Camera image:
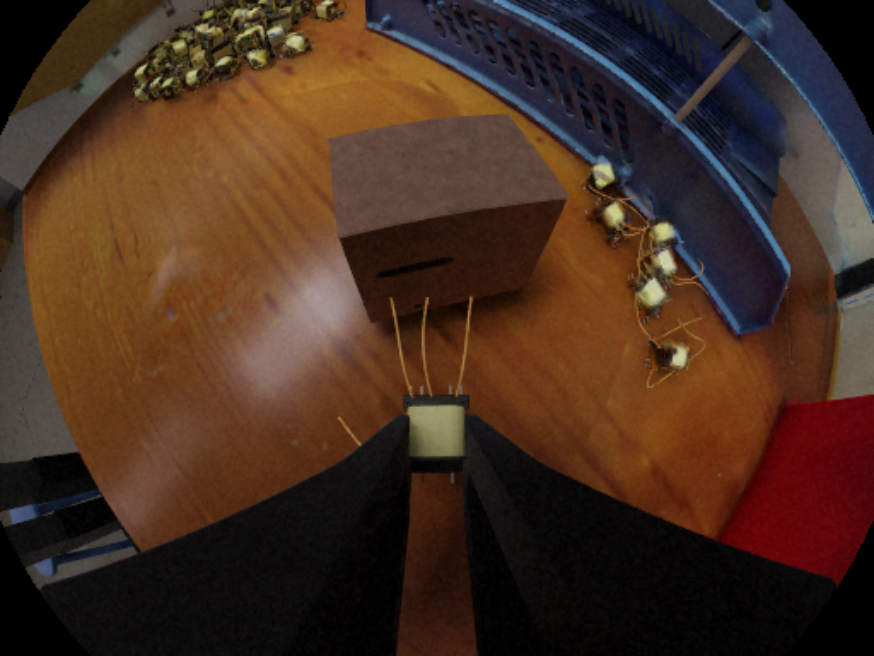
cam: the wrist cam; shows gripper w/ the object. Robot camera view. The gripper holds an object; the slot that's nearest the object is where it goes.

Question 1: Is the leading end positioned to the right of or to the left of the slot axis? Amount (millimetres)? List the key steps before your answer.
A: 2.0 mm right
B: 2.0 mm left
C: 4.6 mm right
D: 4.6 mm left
Leading end at x=431, y=297, slot at x=415, y=267
Gap along the axis ≈ 10.7 mm
Pushed straight in, it lands at x=421, y=265
Its miss has a component of 6.8 px to the right
Scale that way ≈ 3.47 px/mm
Offset = 6.8 / 3.47 = 2.0 mm
So: A

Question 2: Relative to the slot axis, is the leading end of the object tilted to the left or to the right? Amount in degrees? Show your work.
Leading end at x=431, y=297
30 mm back along its center line: x=431, y=407
If it were straight, that would be at x=463, y=403
The difference has a component of 31.1 px to the left
At about 4.12 px/mm, that's 31.1 / 4.12 = 7.5 mm
Its tail end leans asin(7.5 / 30) = 14° that way, so its leading end points to the right
So: 14° right
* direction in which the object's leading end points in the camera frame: [-0.01, -0.93, 0.37]
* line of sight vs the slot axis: 57°
